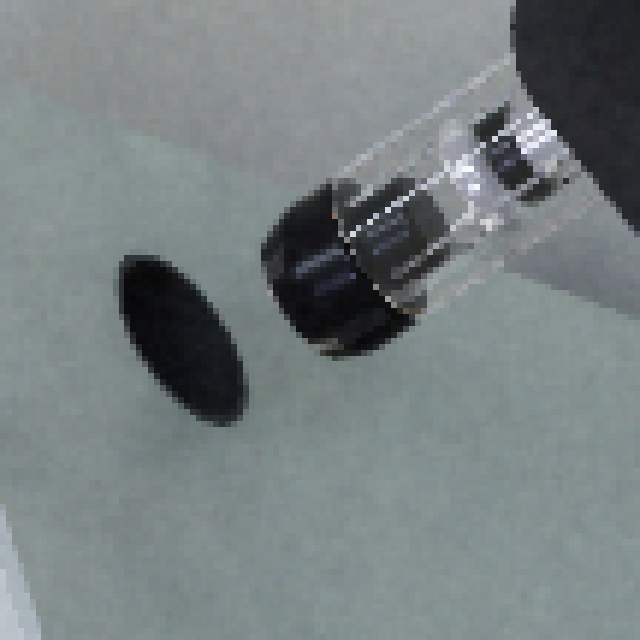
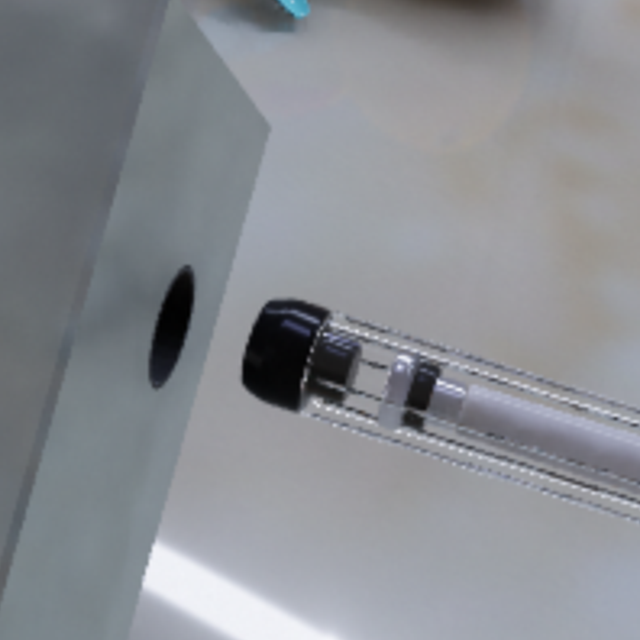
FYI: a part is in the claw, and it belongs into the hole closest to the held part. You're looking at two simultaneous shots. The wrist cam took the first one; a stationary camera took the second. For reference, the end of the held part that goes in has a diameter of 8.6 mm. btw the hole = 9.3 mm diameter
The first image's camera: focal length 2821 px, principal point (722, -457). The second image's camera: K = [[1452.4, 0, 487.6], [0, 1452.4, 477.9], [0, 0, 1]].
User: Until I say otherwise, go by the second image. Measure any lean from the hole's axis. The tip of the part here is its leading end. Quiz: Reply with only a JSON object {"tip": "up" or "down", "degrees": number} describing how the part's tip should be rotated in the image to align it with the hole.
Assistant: {"tip": "down", "degrees": 2}

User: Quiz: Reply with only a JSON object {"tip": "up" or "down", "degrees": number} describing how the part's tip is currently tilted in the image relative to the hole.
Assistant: {"tip": "up", "degrees": 2}

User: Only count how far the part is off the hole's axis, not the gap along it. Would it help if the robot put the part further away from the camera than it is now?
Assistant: Yes
